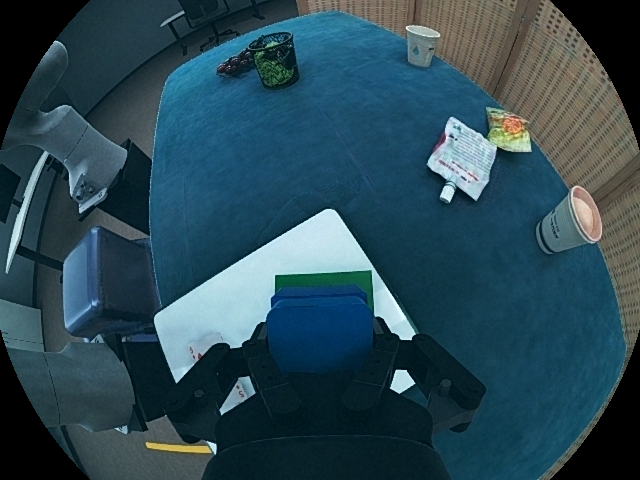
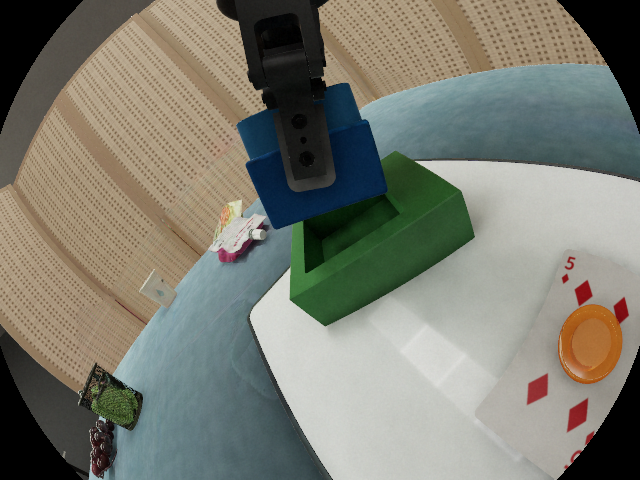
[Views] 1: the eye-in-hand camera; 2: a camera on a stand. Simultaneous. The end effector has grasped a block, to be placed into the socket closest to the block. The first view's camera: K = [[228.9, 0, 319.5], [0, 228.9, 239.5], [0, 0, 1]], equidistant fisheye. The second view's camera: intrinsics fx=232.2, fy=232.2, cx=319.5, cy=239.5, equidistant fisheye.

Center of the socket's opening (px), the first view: (323, 322)
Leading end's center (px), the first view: (320, 323)
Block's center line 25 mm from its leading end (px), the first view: (320, 334)
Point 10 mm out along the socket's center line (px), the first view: (321, 322)
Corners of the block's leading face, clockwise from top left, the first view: (279, 287), (357, 283), (358, 353), (285, 357)
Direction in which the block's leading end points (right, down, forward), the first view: [0.00, 0.03, 1.00]
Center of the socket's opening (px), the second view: (343, 216)
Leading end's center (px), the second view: (327, 195)
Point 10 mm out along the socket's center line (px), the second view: (334, 205)
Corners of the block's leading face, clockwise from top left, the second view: (286, 198), (364, 171), (389, 193), (274, 231)
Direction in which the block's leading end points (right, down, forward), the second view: [0.33, 0.84, 0.43]
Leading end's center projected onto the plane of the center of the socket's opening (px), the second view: (343, 215)
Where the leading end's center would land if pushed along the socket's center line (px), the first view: (323, 322)
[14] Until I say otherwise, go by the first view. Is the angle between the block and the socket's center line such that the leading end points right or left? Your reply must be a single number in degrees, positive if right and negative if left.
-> -7
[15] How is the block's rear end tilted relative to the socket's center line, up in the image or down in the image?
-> Down
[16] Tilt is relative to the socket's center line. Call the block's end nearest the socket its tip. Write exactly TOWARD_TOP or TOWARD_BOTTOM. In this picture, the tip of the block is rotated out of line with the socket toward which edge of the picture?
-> TOWARD_TOP
